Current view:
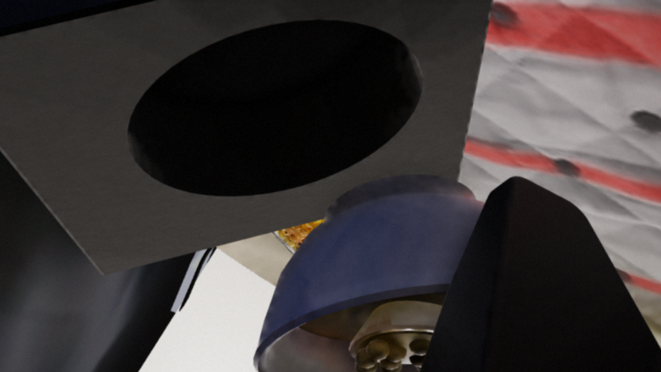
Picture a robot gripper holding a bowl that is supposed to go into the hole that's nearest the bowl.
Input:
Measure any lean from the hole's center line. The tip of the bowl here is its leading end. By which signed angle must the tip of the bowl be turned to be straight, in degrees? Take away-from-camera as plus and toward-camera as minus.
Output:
-5°

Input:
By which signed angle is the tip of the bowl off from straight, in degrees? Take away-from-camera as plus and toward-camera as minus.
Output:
+5°

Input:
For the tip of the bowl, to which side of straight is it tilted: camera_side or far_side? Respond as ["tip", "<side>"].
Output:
["tip", "far_side"]

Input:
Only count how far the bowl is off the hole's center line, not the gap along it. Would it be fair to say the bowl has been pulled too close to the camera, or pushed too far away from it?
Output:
pushed

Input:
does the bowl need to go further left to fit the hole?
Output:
yes

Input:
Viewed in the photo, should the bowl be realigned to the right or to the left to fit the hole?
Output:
Left

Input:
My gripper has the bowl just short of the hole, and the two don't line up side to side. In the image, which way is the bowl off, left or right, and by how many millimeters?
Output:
Right, 12.2 mm

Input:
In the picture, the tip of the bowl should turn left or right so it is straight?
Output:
left
